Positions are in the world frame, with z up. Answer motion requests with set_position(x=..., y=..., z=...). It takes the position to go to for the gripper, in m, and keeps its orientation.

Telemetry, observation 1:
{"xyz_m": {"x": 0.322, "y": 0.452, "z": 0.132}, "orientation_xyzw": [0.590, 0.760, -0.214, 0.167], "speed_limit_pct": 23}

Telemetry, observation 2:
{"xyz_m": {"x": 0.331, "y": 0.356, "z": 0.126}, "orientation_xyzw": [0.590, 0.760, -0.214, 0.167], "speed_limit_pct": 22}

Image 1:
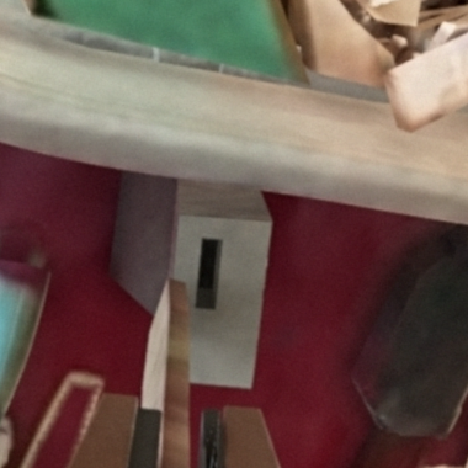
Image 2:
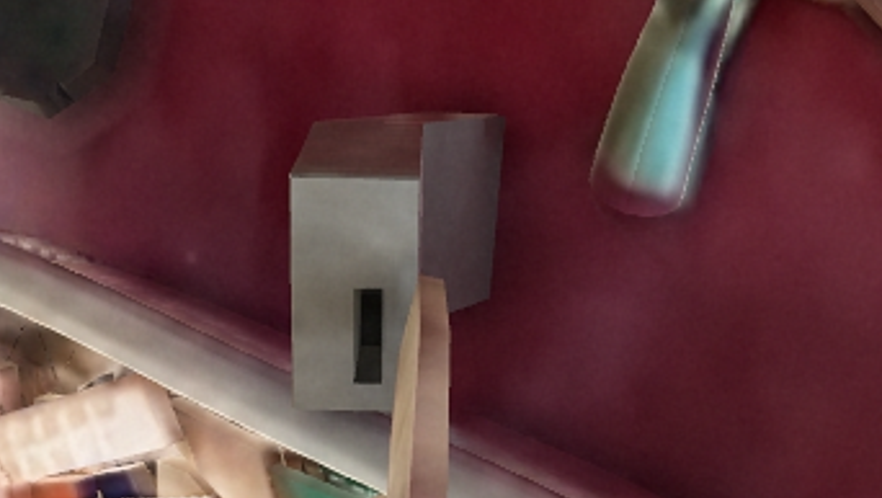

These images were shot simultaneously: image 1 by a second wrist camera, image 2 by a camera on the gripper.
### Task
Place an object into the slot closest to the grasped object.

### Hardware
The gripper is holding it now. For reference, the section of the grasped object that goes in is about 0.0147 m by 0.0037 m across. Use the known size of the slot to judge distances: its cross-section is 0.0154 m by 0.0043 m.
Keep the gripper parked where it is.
set_position(x=0.331, y=0.356, z=0.126)
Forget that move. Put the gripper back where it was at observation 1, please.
set_position(x=0.322, y=0.452, z=0.132)
